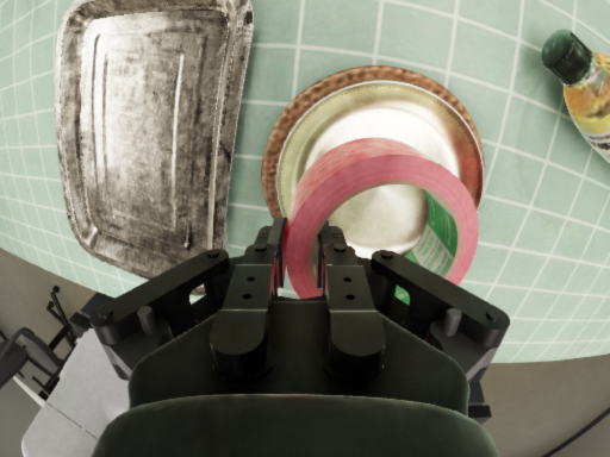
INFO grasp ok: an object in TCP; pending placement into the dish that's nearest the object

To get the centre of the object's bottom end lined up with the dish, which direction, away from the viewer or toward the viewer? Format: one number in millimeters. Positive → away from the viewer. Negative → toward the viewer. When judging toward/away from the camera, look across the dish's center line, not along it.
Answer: -11.5

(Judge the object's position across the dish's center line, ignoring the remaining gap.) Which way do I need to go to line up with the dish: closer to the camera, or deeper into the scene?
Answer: Closer to the camera.

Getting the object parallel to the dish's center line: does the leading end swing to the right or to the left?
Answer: Right

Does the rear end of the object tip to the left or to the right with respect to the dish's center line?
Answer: Right
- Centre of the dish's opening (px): [384, 192]
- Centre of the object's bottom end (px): [371, 219]
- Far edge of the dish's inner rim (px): [397, 275]
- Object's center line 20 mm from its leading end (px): [378, 235]
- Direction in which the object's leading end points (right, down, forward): [0.00, -0.46, 0.89]
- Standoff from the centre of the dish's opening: 10.6 mm
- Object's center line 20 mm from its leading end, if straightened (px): [373, 235]
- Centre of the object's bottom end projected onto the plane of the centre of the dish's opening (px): [370, 212]
